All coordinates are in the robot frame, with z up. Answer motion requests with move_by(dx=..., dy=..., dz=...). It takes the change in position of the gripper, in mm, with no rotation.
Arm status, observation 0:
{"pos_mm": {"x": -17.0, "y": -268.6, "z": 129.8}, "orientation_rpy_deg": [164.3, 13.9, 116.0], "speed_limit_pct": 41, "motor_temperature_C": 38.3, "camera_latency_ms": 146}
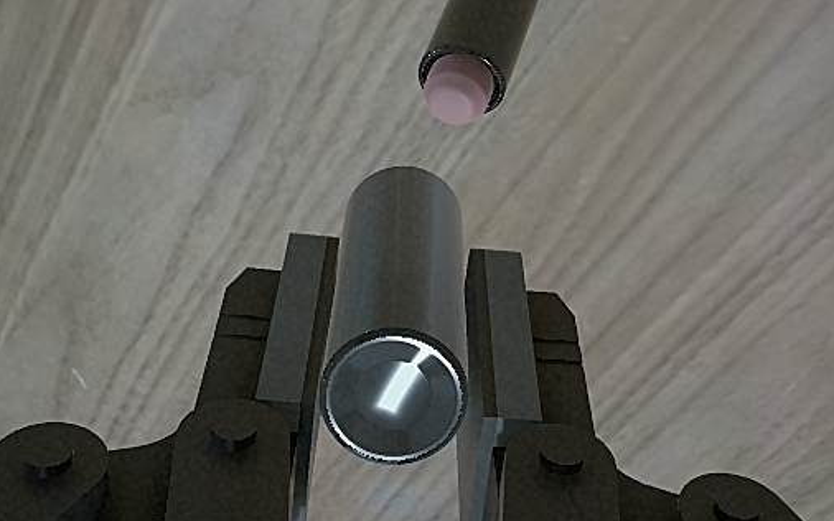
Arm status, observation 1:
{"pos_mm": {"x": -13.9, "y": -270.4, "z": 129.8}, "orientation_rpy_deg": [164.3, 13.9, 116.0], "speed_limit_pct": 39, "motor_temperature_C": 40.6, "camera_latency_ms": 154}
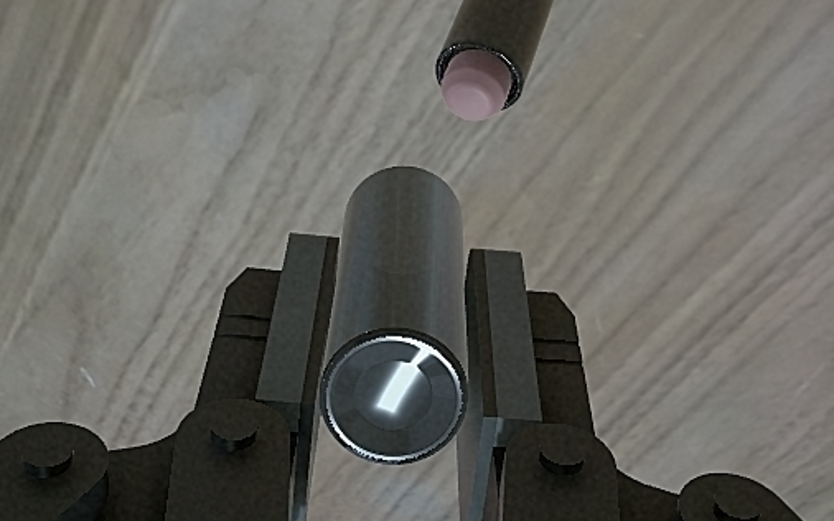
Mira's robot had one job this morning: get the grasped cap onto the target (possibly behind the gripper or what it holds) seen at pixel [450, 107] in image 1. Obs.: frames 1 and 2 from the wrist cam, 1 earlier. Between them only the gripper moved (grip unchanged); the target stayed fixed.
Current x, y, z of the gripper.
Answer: {"x": -13.9, "y": -270.4, "z": 129.8}

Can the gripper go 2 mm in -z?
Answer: move_by(dx=0.0, dy=0.0, dz=-2.0)
